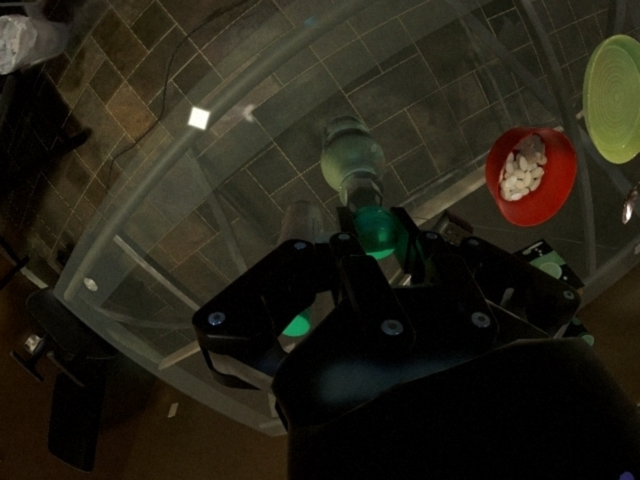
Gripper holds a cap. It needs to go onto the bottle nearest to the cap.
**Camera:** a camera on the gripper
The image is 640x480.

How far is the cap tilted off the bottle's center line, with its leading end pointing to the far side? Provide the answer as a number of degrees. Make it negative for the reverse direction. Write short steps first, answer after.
If it were straight, the cap would be seen about 31° from end-on
It's seen about 46° from end-on
Its rear end leans 46 - 31 = 15° to the far side, so its leading end points to the near side
Answer: -15
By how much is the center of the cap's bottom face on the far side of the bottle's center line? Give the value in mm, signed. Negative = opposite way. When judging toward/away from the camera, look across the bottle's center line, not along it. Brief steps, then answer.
Leading end at [370, 222], bottle at [364, 203]
Gap along the axis ≈ 5.0 mm
Pushed straight on, it lands at [369, 218]
Its miss has a component of 15.8 px to the far side
Scale that way ≈ 1.58 px/mm
Offset = 15.8 / 1.58 = 10.0 mm
Answer: 10.0
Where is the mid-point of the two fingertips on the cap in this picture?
[368, 221]
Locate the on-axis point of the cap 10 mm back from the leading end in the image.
[372, 236]
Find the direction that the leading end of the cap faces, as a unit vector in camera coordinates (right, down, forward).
[-0.02, -0.75, 0.66]
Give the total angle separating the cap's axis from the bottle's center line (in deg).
15°
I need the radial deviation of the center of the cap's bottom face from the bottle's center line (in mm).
9.9 mm
